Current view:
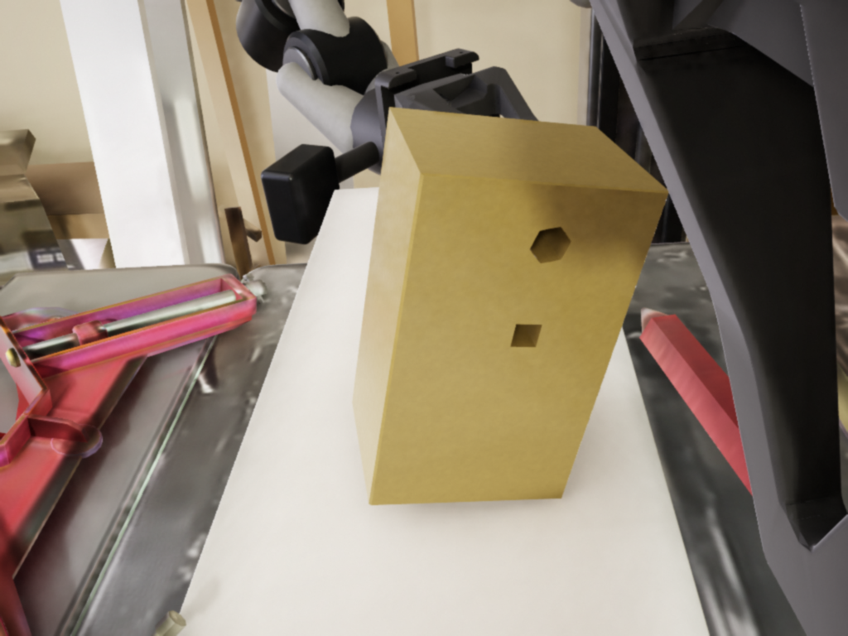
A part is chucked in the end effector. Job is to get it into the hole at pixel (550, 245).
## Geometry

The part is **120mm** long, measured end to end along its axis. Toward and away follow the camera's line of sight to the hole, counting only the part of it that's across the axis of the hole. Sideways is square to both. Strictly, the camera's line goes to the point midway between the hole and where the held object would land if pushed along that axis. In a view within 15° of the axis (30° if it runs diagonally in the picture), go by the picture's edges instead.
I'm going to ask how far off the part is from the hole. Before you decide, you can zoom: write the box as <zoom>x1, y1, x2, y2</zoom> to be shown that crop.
<zoom>480, 190, 810, 520</zoom>
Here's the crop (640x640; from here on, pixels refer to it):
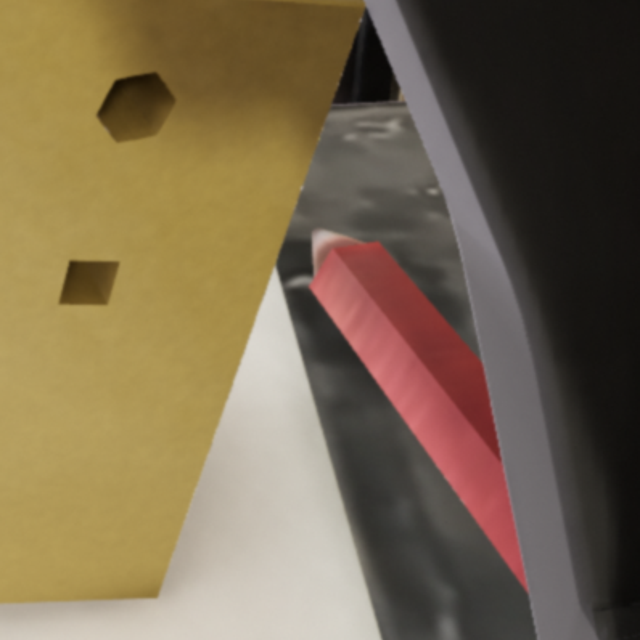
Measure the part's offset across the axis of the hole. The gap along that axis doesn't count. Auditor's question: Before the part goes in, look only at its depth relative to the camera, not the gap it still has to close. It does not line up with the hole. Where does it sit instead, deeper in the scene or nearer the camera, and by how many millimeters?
Deeper in the scene, 9 mm
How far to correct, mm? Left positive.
7 mm
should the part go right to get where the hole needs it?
no
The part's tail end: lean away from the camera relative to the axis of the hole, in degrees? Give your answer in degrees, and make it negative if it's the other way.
-9
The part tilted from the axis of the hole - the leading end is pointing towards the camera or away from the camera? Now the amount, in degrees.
away, 9°
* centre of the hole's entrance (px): [136, 108]
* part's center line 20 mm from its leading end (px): [397, 335]
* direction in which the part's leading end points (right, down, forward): [-0.08, -0.46, 0.89]
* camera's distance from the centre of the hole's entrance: 15.7 cm
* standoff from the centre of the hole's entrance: 23 mm
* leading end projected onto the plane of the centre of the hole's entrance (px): [227, 120]
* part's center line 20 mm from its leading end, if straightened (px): [416, 355]
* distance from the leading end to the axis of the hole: 11 mm
